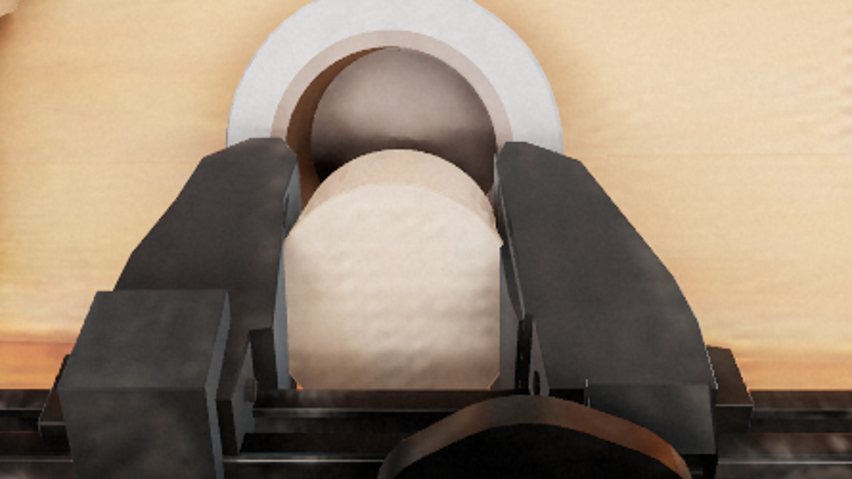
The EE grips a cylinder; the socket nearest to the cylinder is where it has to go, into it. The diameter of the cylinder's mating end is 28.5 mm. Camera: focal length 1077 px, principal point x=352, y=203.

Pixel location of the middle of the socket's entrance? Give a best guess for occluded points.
x=389, y=155

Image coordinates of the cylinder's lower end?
x=399, y=250

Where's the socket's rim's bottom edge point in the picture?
x=388, y=260

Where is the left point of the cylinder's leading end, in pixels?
x=297, y=248

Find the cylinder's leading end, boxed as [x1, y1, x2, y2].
[298, 148, 501, 348]

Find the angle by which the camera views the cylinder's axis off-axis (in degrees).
11.6

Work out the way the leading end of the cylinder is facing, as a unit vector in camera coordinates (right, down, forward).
[0.07, -0.16, 0.99]

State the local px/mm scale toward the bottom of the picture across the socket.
7.1

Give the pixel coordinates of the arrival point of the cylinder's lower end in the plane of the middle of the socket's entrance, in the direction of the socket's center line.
x=401, y=245

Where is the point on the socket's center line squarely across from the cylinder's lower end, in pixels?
x=386, y=157

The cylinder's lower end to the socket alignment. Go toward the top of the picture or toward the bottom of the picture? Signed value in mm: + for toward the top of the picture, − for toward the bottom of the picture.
13

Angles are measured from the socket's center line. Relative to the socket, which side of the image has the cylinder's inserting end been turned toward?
Left

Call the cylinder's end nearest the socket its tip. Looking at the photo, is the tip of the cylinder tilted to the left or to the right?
To the left.
